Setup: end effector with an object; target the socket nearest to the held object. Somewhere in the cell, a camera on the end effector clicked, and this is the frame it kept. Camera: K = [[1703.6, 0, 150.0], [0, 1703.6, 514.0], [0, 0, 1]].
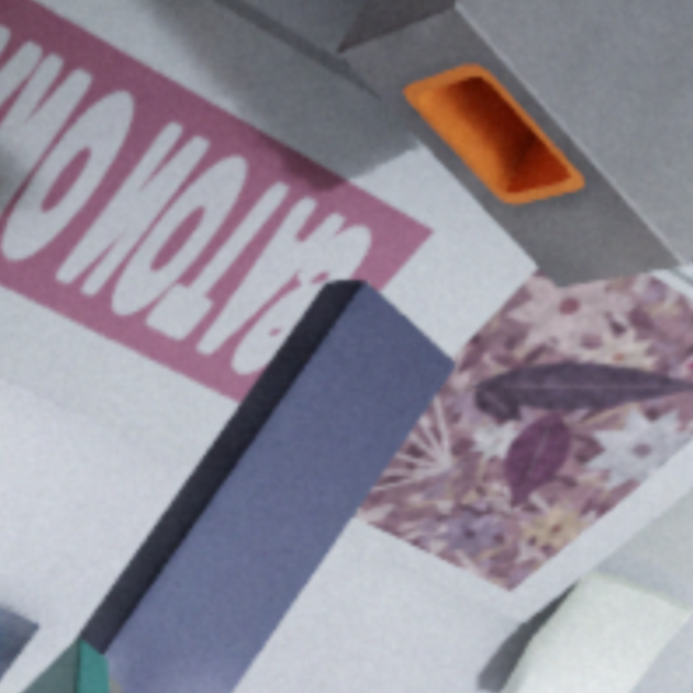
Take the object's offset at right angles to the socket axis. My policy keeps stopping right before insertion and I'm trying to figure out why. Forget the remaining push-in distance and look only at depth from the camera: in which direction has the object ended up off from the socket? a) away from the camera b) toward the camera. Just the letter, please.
b
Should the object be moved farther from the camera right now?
Yes
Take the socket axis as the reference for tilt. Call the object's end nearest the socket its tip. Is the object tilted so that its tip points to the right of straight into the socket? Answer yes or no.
yes
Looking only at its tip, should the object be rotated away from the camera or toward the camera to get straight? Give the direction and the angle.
Away from the camera, 9.8°
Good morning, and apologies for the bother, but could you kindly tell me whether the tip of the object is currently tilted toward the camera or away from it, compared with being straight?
Toward
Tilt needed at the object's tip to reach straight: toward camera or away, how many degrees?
Away, 9.8°
